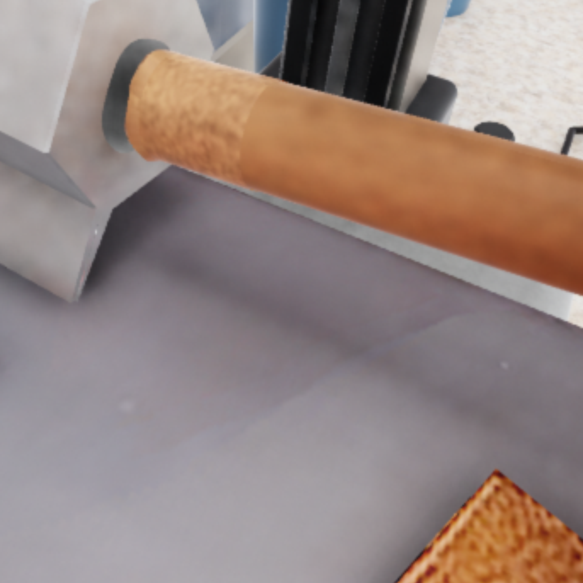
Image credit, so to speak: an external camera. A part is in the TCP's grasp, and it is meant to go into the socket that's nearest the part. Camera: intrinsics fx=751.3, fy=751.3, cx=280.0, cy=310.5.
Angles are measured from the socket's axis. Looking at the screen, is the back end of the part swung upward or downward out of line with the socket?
upward
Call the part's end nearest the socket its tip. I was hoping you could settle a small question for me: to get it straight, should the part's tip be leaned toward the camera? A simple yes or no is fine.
Yes
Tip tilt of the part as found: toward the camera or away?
As found, the tip is tilted 4° away from the camera.
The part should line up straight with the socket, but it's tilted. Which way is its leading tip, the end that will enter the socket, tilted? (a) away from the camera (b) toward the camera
a
